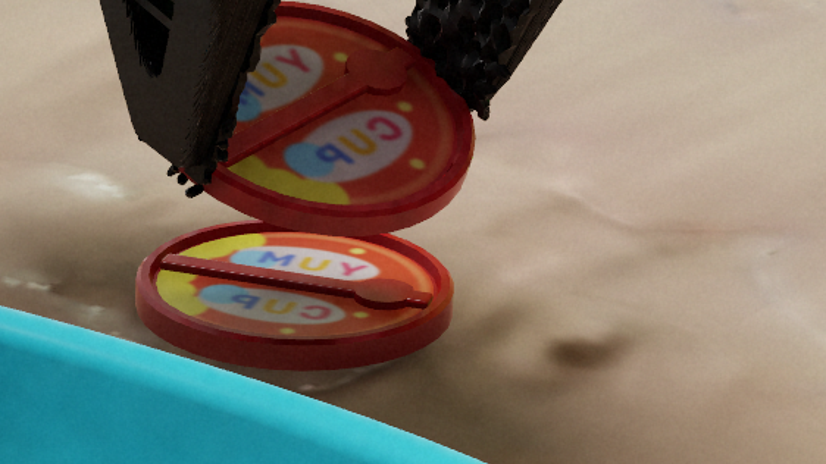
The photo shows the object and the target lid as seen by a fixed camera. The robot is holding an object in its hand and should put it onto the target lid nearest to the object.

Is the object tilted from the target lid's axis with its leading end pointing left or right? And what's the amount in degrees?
Left, 11 degrees

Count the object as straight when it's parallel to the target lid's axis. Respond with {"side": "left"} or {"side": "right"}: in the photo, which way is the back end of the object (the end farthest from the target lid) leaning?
{"side": "right"}

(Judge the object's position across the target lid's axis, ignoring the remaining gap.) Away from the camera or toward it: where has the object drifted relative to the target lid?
Toward it

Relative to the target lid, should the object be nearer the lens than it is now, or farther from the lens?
Farther

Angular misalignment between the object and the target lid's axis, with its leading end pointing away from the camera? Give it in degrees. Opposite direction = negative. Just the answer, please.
18

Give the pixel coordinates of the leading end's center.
(308, 124)

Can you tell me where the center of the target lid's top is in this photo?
(295, 276)

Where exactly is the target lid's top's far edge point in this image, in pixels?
(298, 216)

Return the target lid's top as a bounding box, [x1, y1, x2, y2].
[136, 216, 454, 341]

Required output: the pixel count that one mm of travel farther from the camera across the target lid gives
2.5

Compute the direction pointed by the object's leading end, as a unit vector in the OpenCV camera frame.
[-0.26, 0.75, 0.61]

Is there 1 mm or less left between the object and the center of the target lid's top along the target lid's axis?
No

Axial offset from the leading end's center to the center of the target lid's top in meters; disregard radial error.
0.0316 m

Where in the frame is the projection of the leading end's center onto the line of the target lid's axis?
(302, 88)

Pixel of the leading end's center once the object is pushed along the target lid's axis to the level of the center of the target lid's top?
(301, 317)
